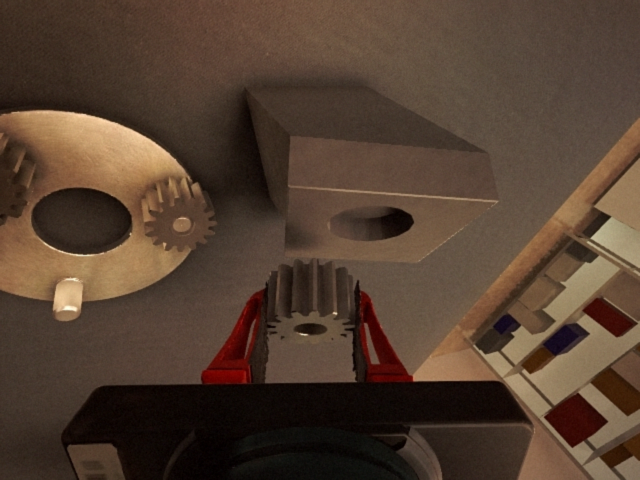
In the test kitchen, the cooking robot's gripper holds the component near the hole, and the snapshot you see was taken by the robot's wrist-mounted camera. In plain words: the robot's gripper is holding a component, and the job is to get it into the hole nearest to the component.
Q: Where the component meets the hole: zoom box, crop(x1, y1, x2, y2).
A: crop(90, 70, 480, 460)
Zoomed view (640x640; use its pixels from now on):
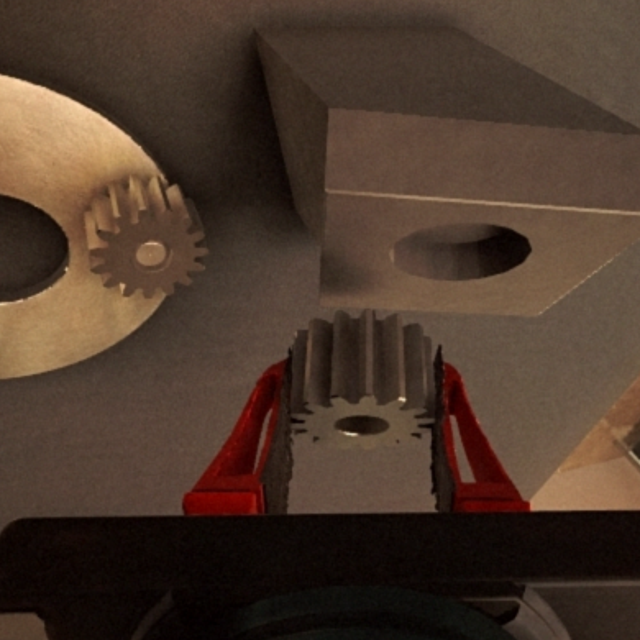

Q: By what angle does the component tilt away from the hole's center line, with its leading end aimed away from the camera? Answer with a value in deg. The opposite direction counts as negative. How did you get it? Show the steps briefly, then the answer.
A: If it were straight, the component would be seen about 75° from end-on
It's seen about 62° from end-on
Its back end leans 75 - 62 = 13° closer to the camera, so its leading end points farther from the camera
Answer: 13

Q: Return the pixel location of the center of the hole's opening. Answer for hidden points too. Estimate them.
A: [459, 255]

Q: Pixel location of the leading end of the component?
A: [362, 345]

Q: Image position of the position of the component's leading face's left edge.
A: [293, 347]

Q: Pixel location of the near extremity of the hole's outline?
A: [465, 222]

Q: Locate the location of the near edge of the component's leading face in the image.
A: [355, 308]

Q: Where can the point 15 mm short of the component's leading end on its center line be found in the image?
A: [361, 390]

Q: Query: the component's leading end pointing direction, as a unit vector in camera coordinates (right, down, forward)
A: [-0.01, -0.81, 0.58]

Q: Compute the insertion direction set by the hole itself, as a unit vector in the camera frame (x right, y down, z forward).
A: [0.01, -0.93, 0.37]

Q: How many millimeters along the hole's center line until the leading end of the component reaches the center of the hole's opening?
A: 30.9 mm

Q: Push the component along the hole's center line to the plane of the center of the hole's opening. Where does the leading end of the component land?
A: [364, 253]
